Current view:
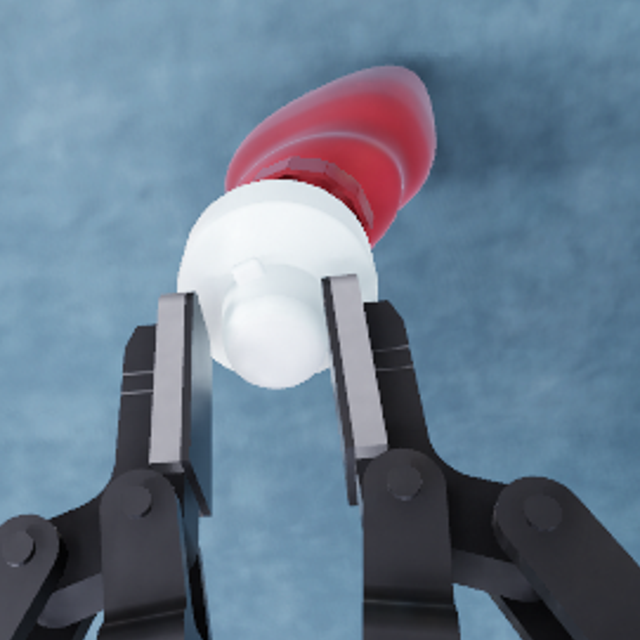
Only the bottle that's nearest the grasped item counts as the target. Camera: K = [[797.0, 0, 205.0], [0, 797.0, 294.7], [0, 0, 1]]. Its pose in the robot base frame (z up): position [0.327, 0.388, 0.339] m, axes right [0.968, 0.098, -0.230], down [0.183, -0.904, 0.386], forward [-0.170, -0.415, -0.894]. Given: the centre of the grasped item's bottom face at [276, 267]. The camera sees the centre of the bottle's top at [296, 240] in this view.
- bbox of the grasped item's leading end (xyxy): [184, 178, 371, 347]
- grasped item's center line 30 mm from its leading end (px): [275, 334]
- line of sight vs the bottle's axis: 20.3°
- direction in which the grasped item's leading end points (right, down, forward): [0.09, -0.46, 0.88]
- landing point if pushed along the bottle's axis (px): [288, 239]

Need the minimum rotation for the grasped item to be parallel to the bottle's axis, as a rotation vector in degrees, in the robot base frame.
[-3, -9, 0]

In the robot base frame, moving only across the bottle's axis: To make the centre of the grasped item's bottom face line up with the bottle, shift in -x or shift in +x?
+x

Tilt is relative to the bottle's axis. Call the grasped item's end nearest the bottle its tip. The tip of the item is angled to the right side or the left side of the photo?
It is angled to the left side.

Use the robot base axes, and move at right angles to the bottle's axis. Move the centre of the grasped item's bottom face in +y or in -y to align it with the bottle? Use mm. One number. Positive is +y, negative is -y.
-0.1

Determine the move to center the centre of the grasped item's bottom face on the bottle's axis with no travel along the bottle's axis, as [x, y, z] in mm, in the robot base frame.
[2.0, -0.1, 0.0]

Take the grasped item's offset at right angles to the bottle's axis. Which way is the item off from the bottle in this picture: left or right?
left

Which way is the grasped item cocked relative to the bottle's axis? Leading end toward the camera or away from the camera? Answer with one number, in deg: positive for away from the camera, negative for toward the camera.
-1.3

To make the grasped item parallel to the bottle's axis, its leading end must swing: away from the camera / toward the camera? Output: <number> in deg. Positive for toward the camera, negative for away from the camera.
-1.3
